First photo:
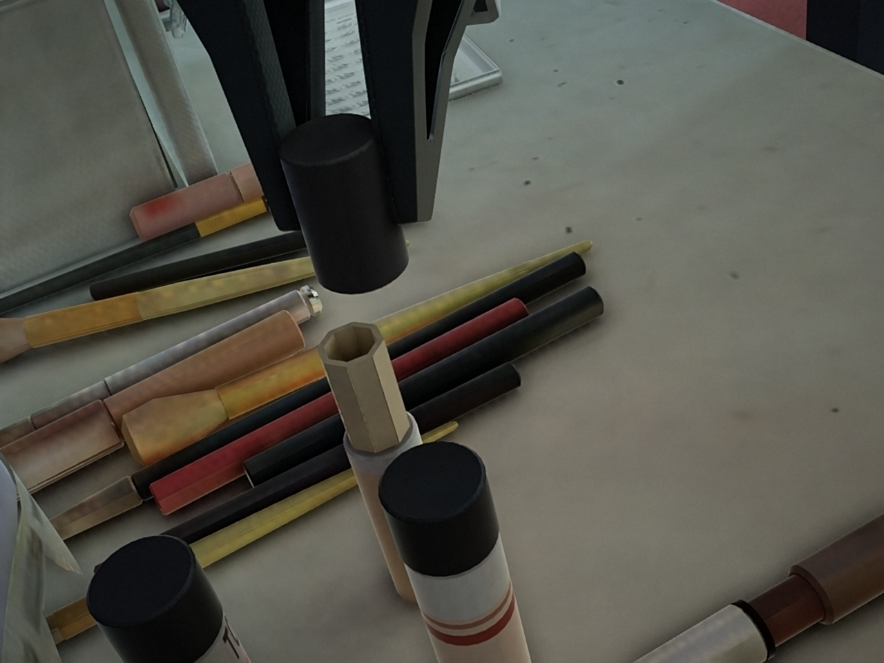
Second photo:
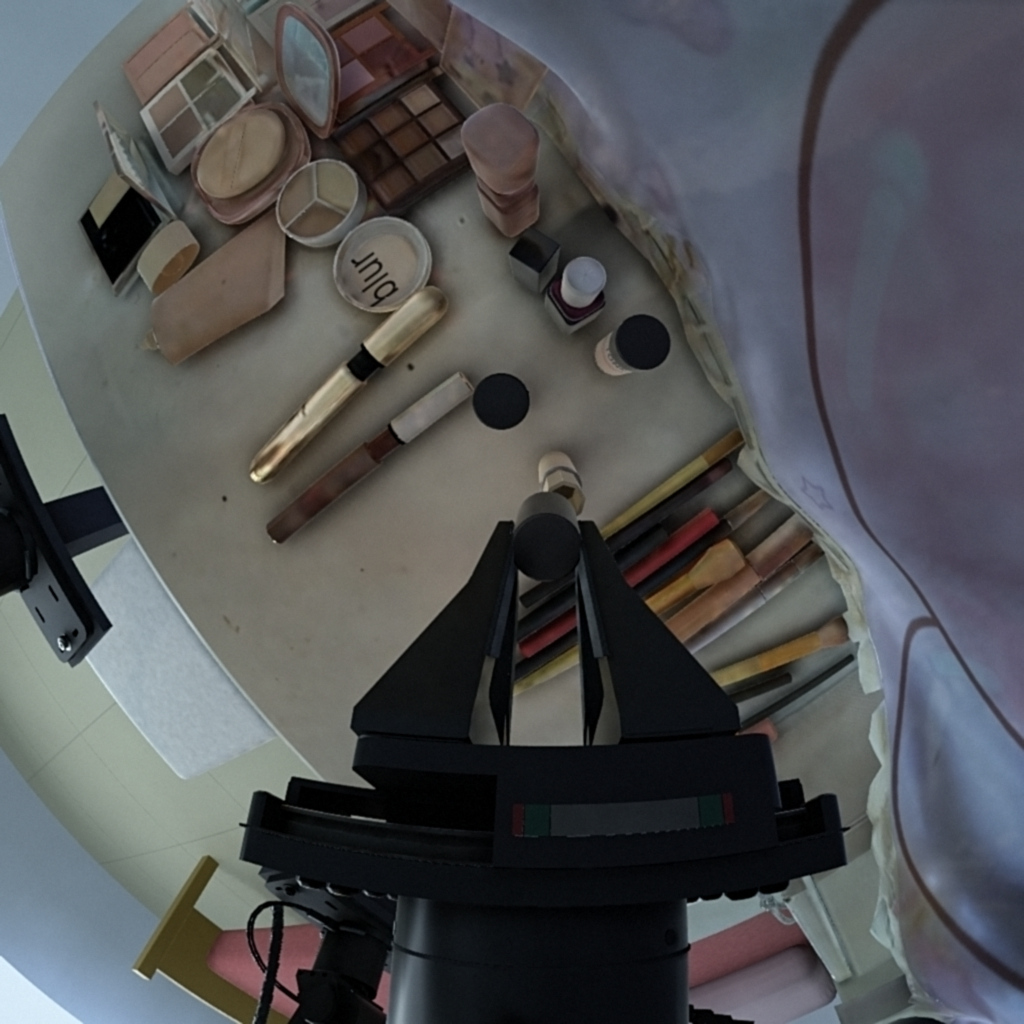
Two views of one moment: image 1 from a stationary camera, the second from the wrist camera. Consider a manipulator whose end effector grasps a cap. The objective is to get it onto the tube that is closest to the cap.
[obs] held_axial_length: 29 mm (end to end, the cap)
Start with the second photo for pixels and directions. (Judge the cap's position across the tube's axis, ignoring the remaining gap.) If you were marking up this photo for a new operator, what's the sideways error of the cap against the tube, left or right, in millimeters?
Left, 7 mm

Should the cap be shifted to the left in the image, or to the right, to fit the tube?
It should be shifted to the right.

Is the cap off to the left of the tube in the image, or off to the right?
It's off to the left.

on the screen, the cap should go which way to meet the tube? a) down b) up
b
